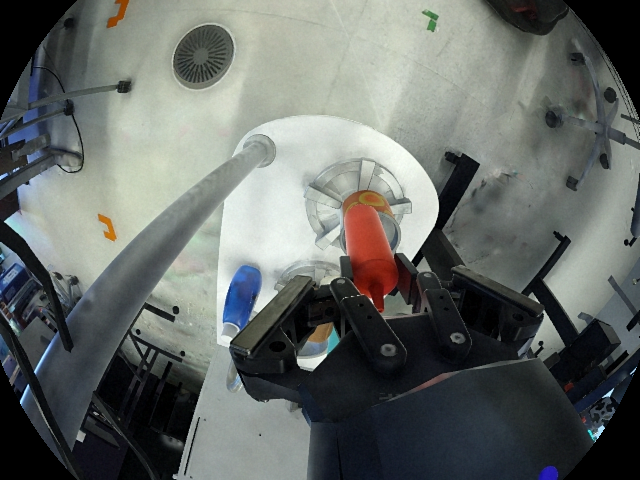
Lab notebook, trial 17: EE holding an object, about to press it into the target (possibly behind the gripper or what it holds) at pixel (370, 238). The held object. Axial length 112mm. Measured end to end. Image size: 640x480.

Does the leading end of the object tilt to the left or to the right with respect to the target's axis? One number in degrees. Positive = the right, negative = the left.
0

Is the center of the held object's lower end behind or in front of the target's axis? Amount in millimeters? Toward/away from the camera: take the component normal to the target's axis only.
In front, 26.9 mm

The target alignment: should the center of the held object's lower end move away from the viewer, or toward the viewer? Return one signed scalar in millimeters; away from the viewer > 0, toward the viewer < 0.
26.9
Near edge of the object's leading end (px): (357, 204)
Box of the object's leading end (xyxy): [344, 203, 378, 234]
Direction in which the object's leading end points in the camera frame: [0.04, -0.56, 0.83]
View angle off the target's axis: 35°
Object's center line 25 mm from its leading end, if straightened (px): (364, 232)
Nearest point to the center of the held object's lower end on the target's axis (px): (371, 240)
